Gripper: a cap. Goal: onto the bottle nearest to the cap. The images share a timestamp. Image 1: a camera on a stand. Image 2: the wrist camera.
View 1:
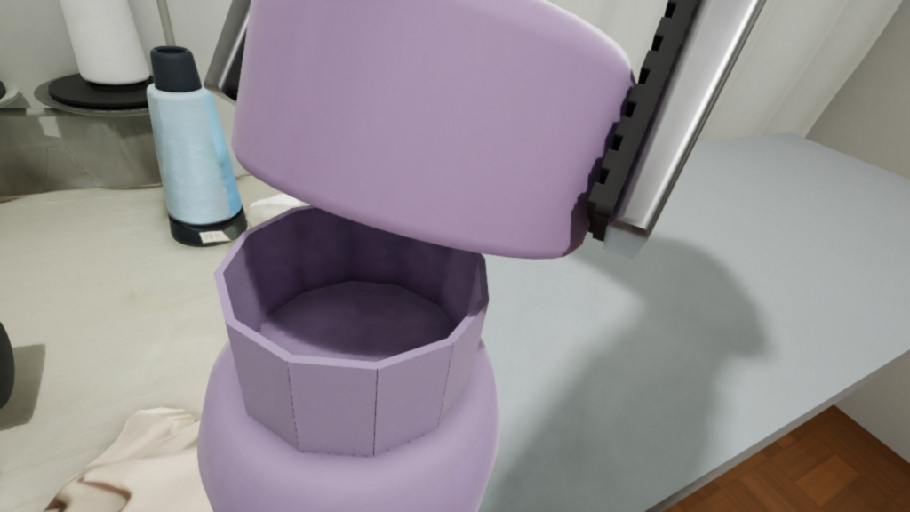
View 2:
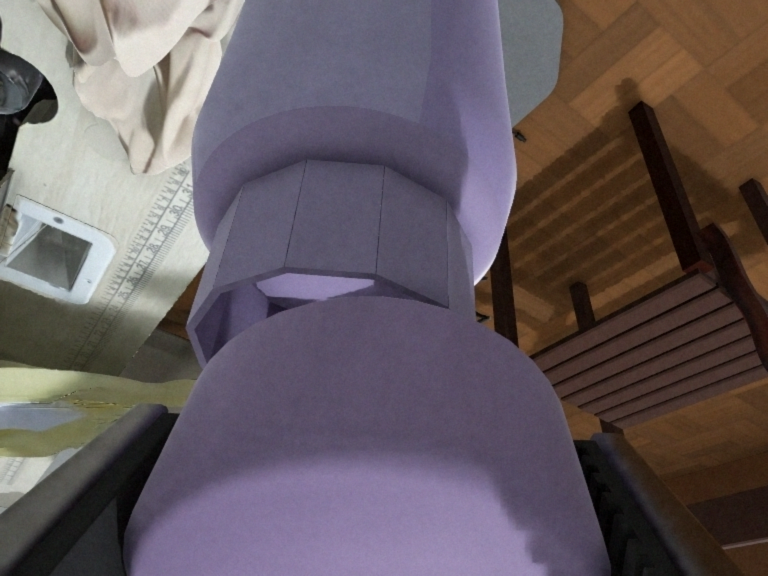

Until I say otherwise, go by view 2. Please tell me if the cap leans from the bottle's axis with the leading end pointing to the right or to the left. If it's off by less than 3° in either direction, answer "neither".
neither
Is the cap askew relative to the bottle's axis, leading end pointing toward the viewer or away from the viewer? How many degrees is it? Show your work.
If it were straight, the cap would be seen about 67° from end-on
It's seen about 47° from end-on
Its rear end leans 67 - 47 = 20° toward the viewer, so its leading end points away from the viewer
So: 20° away
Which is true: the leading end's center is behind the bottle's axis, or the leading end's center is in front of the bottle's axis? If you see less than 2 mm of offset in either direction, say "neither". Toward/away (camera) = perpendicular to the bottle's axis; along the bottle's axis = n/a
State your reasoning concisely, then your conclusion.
View 2: leading end at (375, 447), bottle at (332, 358)
View 1: leading end at (415, 193), bottle at (361, 265)
Let g be the gap along the axis, d the offset away from view 2's camera, and s the offset to the right in view 2
s ≈ 8.2 mm
In view 2 it looks 12.4 mm out along the axis: 0.86 g + 0.51 d - 0.02 s = 12.4
In view 1 it looks 11.9 mm out along the axis: 0.79 g - 0.46 d - 0.4 s = 11.9
Solving: g = 16.9 mm, d = -3.9 mm
So: In front
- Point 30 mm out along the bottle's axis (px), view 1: (362, 106)
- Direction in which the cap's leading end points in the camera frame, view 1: [-0.28, 0.92, 0.28]
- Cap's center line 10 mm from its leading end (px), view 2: (371, 503)
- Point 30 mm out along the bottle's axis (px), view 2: (309, 541)
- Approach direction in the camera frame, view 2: [0.05, -0.79, 0.62]
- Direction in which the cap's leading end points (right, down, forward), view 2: [0.05, -0.52, 0.85]
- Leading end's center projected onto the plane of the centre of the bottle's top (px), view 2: (381, 351)
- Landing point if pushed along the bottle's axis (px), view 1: (408, 273)
